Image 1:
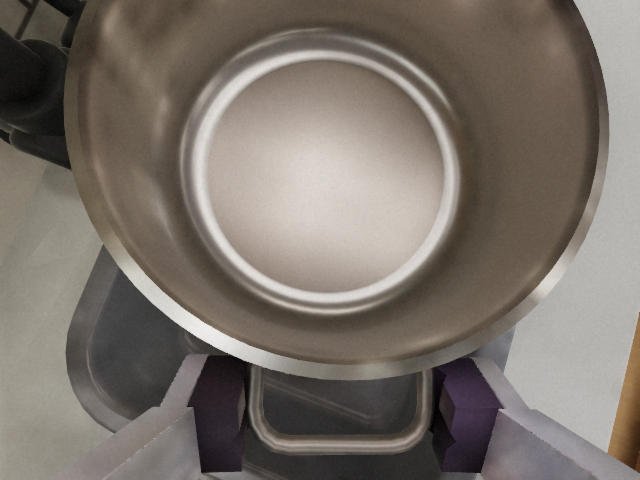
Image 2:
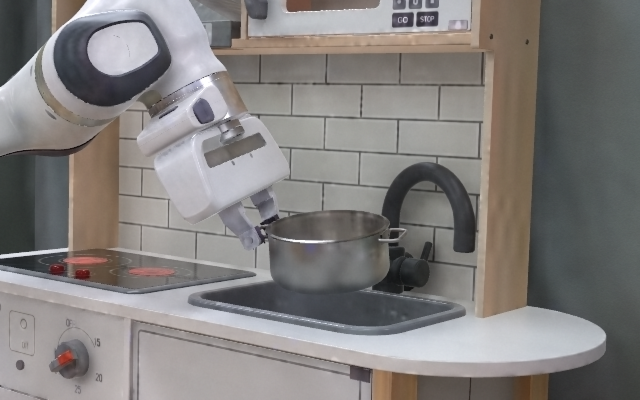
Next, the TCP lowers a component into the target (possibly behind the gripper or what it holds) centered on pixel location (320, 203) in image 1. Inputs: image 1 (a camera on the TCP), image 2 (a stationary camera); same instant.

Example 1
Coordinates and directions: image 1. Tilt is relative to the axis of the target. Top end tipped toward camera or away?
toward
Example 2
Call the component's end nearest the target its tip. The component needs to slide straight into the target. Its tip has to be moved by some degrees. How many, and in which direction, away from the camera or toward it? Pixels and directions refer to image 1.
4.9 degrees, toward the camera.
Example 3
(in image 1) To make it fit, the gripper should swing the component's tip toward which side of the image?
Right
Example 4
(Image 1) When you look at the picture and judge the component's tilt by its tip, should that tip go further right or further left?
The tip should go further right.
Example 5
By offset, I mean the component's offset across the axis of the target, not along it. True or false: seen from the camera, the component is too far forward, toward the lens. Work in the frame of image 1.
False
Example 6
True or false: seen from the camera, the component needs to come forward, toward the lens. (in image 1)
True
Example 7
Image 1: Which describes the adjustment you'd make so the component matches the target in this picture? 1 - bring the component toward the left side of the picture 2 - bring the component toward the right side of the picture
1
